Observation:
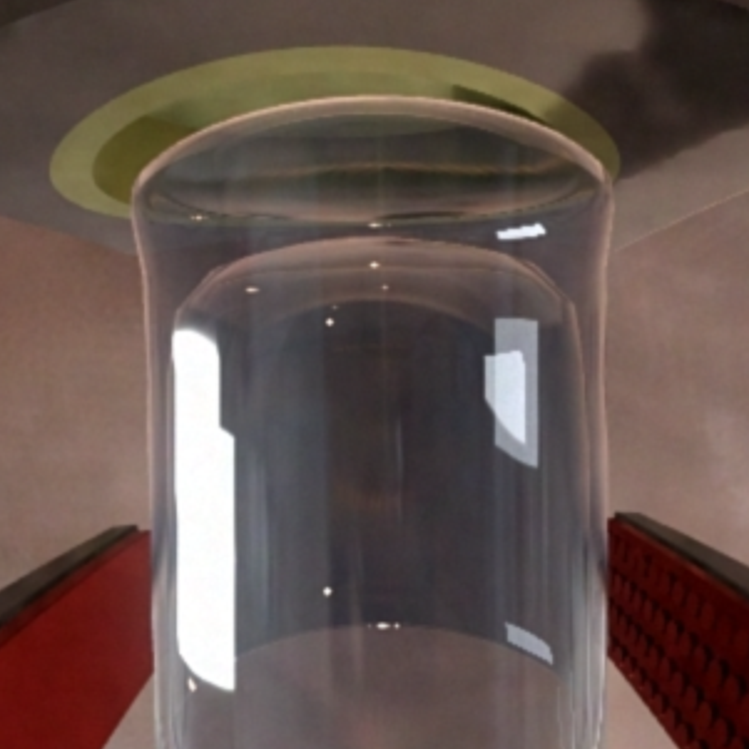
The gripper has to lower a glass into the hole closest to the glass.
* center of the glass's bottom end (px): [372, 177]
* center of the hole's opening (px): [334, 169]
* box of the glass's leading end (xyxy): [134, 88, 609, 225]
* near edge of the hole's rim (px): [324, 71]
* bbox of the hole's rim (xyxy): [91, 72, 577, 221]
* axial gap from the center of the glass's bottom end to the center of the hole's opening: 2 mm
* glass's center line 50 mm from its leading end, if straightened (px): [373, 517]
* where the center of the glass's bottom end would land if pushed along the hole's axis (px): [372, 167]

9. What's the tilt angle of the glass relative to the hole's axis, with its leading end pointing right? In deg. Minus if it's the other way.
-1

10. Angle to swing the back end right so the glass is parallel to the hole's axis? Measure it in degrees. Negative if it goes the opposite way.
-1

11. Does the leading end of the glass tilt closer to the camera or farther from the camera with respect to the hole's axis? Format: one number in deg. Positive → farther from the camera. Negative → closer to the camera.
0
